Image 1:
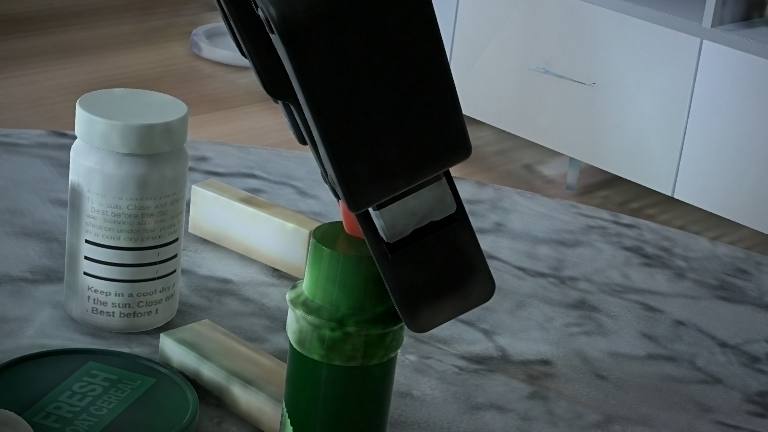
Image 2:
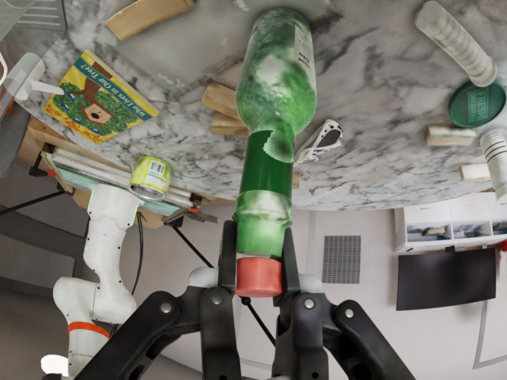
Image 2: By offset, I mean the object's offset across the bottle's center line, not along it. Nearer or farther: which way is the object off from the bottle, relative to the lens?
Farther

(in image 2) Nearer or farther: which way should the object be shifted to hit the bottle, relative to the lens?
Nearer

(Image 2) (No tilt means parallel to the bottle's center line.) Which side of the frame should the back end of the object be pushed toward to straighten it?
Left

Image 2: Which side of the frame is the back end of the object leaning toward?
Right

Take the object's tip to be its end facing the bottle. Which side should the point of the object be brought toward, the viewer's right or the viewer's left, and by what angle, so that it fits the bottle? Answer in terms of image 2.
The viewer's right, 5°

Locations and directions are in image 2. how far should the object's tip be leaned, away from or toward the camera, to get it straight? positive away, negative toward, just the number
-14°

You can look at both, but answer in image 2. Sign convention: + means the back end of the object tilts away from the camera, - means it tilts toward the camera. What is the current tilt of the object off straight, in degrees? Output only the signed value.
-14

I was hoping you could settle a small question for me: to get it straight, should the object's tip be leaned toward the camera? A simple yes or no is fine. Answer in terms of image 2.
Yes
